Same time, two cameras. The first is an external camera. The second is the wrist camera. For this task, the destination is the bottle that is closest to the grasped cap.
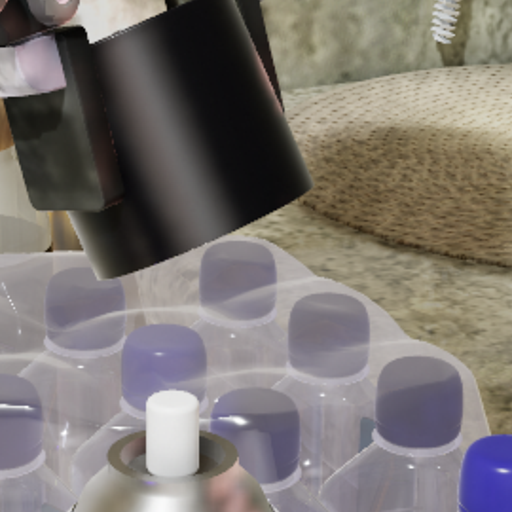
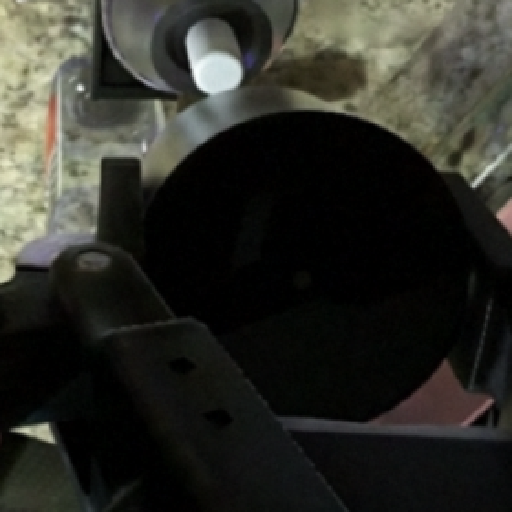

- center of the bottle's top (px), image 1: [172, 398]
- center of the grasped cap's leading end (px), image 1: [206, 231]
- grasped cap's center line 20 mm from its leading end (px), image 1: [168, 146]
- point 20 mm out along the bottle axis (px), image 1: [172, 316]
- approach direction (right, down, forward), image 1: [-0.04, 0.91, 0.42]
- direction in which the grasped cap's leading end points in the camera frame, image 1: [0.39, 0.90, 0.21]
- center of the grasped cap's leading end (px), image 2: [257, 213]
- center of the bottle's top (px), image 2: [219, 75]
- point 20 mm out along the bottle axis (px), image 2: [232, 124]
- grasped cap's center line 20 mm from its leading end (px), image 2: [273, 237]
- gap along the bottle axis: 40.9 mm
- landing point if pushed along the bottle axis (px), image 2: [227, 102]
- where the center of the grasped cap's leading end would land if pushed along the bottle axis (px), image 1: [205, 403]
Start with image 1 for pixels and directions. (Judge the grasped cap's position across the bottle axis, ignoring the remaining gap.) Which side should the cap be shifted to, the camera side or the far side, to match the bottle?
The far side, 2.5 mm.
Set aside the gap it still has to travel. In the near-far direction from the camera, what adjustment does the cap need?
Move it farther from the camera.
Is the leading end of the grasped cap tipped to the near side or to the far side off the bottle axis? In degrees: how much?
14° to the near side
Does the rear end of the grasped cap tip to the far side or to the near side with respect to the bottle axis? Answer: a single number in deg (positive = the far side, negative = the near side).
14
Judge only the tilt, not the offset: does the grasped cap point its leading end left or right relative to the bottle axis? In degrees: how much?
24° right
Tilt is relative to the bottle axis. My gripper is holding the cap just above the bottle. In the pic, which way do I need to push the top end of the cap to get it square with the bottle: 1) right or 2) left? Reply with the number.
1
